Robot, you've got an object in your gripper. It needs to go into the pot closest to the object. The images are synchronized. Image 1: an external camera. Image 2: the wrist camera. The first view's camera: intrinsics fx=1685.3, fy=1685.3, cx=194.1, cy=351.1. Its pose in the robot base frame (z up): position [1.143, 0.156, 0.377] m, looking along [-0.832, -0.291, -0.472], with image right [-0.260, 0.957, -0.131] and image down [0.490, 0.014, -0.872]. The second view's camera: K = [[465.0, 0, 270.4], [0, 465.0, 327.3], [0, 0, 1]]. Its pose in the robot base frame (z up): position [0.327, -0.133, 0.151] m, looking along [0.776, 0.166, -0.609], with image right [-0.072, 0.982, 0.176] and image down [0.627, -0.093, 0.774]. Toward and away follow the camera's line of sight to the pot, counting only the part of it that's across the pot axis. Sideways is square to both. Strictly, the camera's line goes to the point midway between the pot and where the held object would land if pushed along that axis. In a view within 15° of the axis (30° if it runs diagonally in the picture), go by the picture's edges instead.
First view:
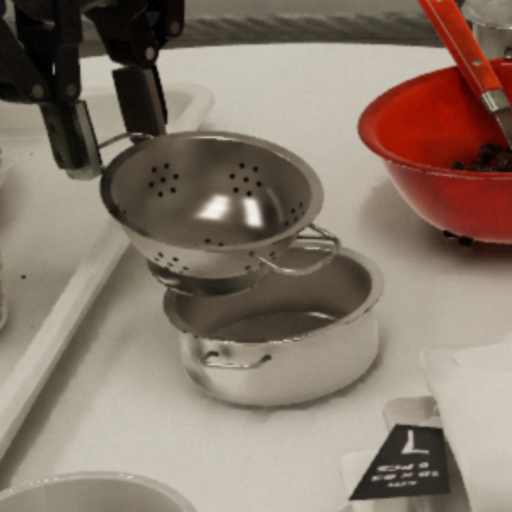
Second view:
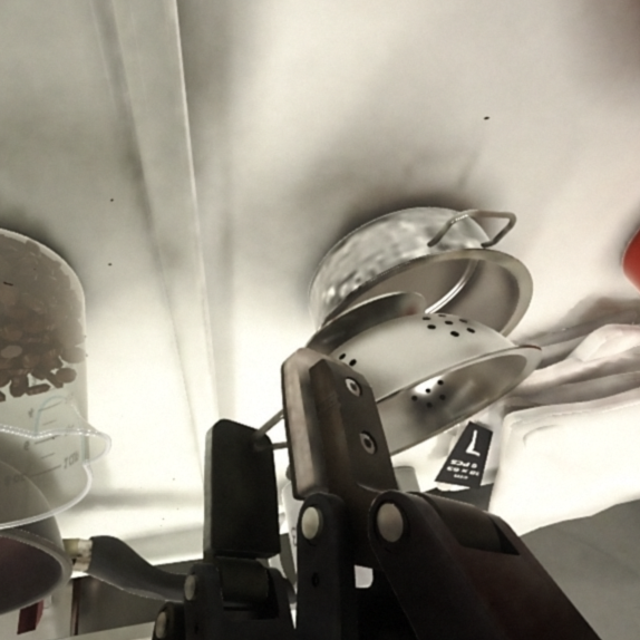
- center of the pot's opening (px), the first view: (272, 289)
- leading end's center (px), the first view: (208, 261)
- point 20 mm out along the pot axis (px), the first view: (267, 249)
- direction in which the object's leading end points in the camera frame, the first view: [-0.04, 0.79, 0.61]
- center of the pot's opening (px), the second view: (420, 333)
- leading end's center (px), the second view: (362, 335)
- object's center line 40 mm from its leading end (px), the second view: (412, 423)
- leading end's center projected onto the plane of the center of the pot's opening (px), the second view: (357, 321)
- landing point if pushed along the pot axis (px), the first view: (210, 276)
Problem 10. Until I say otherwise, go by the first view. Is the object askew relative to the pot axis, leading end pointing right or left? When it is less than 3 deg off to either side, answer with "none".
left
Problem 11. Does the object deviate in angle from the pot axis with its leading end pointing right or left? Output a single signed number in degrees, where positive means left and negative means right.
9
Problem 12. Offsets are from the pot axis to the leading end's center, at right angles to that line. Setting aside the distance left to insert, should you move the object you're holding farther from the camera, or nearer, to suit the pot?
Nearer
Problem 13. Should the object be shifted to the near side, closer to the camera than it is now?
Yes
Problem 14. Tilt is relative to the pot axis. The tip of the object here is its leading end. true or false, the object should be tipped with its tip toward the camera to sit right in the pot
true
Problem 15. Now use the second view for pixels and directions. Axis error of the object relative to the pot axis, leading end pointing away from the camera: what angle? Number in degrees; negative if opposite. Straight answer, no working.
-12
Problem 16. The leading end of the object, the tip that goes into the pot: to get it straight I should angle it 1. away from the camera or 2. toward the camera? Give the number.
1
